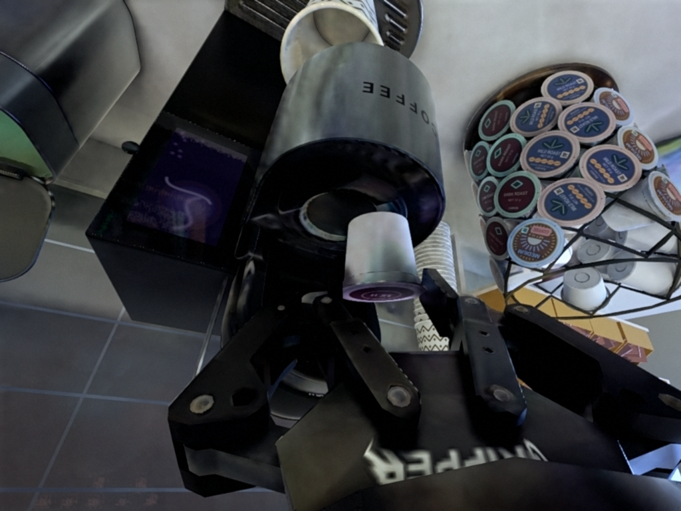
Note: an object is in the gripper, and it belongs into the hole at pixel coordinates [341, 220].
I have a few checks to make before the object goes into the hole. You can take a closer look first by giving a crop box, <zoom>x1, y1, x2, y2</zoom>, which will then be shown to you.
<zoom>270, 60, 520, 310</zoom>
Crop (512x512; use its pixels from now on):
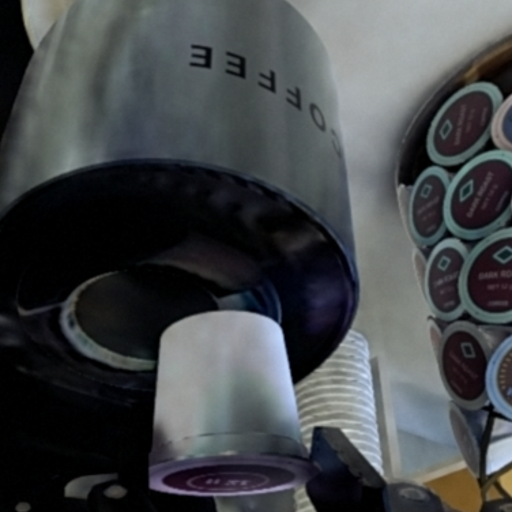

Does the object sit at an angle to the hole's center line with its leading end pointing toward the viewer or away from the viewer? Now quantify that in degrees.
Toward, 9°

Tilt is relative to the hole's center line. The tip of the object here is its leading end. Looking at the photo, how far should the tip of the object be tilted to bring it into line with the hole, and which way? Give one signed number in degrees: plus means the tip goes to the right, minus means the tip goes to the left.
5°

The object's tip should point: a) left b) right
b

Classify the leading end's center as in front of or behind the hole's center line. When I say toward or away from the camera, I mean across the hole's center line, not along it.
In front

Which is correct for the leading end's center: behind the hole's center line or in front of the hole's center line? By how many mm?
In front, 7 mm

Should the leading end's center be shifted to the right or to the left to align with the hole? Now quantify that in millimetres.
Left, 24 mm
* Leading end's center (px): [220, 337]
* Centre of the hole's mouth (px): [146, 328]
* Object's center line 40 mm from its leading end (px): [227, 464]
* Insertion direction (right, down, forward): [0.08, -0.87, 0.49]
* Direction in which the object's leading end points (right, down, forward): [-0.01, -0.94, 0.34]
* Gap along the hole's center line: 7 mm
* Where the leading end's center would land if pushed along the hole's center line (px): [220, 318]
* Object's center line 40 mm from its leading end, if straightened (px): [217, 457]
